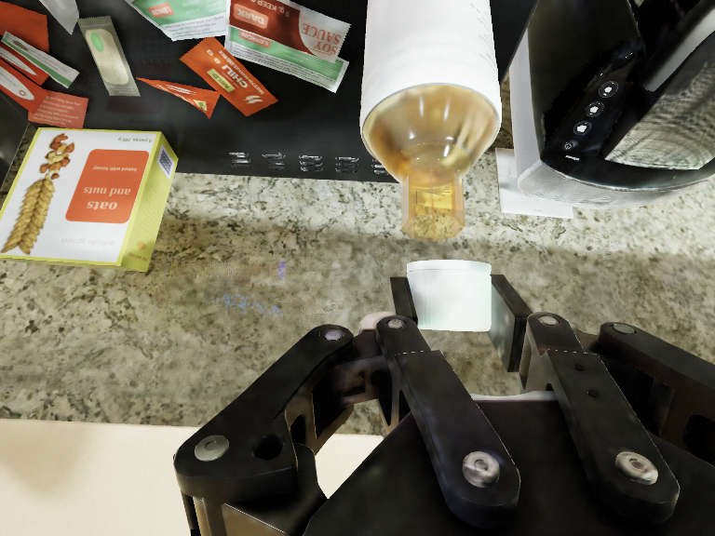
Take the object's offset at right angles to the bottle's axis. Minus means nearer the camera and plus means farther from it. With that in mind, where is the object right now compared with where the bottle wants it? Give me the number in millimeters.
-8 mm
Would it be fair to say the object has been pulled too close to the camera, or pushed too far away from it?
pulled
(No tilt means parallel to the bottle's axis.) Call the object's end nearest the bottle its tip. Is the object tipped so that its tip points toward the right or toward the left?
Its tip points toward the right.
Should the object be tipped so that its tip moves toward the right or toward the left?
Its tip should move toward the left.
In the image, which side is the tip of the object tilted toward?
Right
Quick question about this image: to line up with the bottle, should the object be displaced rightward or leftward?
It should be displaced leftward.
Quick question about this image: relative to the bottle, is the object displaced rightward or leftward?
It's displaced rightward.
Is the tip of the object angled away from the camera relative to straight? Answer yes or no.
no
